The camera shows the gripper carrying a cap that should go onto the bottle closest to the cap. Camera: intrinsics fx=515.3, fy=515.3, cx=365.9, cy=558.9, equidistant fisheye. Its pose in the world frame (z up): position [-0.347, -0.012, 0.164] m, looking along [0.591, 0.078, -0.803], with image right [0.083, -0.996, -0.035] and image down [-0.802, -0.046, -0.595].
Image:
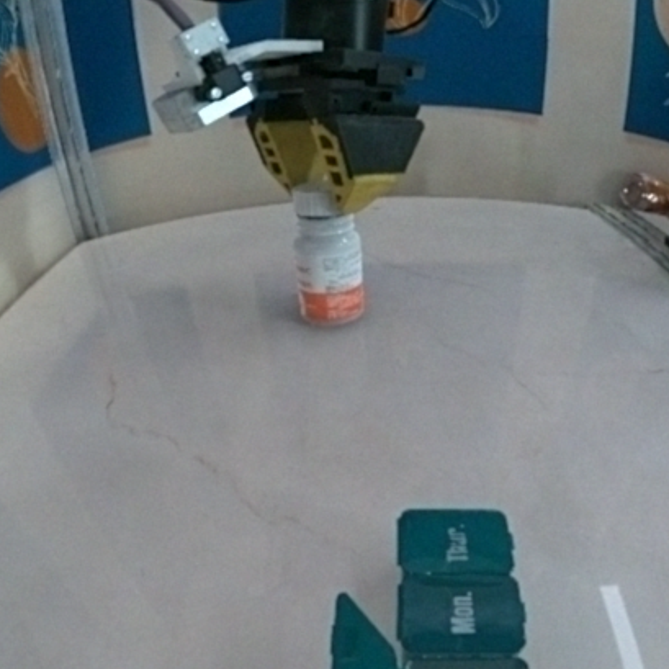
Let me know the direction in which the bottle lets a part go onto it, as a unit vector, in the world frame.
[0.00, 0.00, -1.00]
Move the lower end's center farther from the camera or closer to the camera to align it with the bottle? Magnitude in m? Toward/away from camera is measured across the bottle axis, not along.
Can't tell exactly from this view: probably between 0.0080 m closer and 0.0110 m farther. A closer look or another angle would help.
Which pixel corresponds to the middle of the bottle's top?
x=323, y=210
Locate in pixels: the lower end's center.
x=327, y=208
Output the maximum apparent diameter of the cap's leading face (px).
68
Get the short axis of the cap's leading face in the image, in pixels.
15
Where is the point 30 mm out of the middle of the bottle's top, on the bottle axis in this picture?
x=320, y=167
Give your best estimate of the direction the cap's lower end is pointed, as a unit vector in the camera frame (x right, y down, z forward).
[0.01, 0.60, 0.80]
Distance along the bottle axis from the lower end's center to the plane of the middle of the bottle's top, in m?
0.0033 m
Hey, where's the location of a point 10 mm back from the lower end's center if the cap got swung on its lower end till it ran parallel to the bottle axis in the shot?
x=326, y=193
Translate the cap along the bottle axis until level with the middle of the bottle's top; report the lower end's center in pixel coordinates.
x=327, y=212
